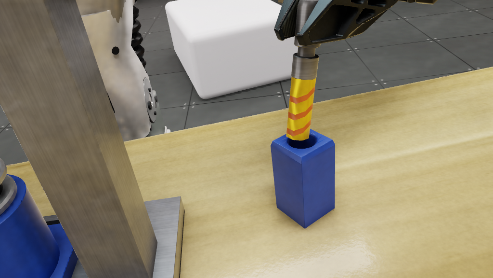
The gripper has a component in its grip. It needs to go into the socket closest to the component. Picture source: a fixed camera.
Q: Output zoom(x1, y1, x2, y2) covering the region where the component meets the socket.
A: zoom(240, 50, 360, 170)
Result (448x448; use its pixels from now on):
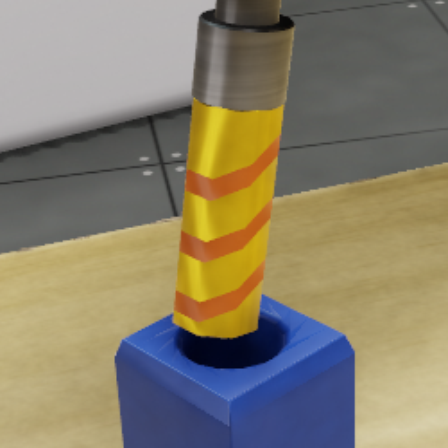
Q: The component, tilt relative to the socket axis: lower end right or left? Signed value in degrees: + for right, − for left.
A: -8
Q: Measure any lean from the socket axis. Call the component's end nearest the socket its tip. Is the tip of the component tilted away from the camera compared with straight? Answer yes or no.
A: no
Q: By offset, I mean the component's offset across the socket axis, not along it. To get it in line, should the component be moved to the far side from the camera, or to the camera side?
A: To the far side from the camera, 2 mm.
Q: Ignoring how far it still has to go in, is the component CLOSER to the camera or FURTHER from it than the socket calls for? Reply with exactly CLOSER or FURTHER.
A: CLOSER
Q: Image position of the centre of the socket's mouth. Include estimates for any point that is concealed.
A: (232, 336)
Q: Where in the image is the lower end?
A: (214, 320)
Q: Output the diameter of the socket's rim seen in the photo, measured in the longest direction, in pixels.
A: 108
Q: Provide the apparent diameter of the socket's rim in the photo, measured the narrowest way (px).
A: 58
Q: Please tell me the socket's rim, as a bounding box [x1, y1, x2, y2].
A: [178, 308, 286, 366]
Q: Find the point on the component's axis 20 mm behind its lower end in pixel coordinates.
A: (229, 181)
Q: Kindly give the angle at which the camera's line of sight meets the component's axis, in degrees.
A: 66
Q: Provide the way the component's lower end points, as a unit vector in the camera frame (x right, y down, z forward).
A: [-0.04, 0.90, 0.42]
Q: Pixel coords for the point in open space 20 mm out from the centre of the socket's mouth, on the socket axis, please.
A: (225, 208)
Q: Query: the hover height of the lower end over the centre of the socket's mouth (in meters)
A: 0.004
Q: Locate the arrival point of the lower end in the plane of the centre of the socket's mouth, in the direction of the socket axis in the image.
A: (216, 345)
